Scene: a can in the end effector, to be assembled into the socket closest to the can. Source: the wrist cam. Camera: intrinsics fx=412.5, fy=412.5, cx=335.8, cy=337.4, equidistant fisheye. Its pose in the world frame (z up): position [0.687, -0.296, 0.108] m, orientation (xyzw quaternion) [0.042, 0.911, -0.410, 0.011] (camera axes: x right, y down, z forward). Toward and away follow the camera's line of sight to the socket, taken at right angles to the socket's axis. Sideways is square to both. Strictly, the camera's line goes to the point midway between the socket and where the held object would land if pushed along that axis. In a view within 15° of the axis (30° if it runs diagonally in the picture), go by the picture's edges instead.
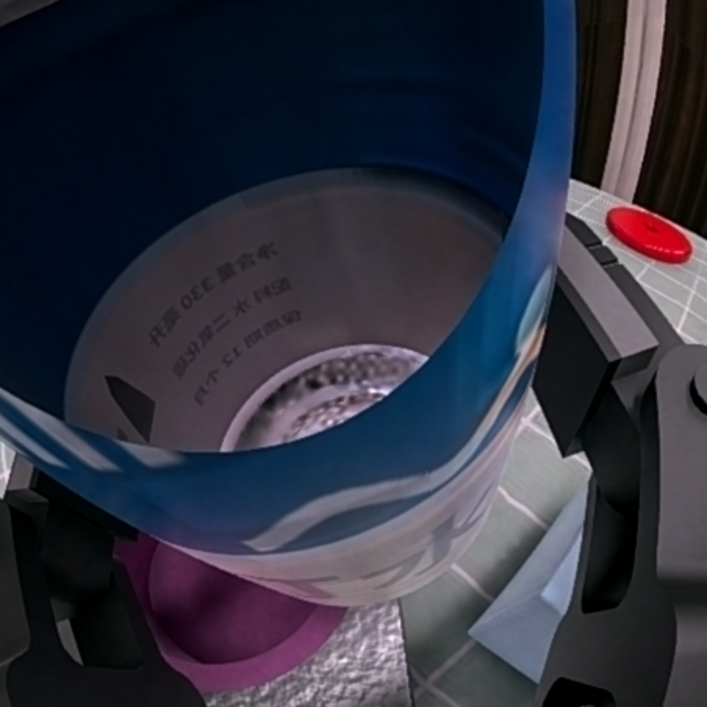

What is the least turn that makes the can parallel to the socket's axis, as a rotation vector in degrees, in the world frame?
[6, -10, 0]
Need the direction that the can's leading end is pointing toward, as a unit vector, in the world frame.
[-0.17, -0.10, -0.98]
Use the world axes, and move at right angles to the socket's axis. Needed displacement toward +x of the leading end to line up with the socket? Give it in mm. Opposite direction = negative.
41.3
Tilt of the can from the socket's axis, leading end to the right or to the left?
Right
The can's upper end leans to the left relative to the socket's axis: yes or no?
Yes
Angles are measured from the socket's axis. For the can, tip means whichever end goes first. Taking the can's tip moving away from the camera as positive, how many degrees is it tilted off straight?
2°
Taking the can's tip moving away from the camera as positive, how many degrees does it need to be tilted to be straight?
-2°
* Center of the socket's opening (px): (209, 543)
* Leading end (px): (357, 476)
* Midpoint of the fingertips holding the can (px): (292, 285)
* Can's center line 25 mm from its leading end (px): (334, 427)
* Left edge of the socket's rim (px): (103, 575)
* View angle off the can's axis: 24°
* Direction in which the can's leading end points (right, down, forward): [0.22, 0.65, 0.73]
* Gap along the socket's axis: 16.6 mm
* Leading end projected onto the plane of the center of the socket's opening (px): (358, 504)
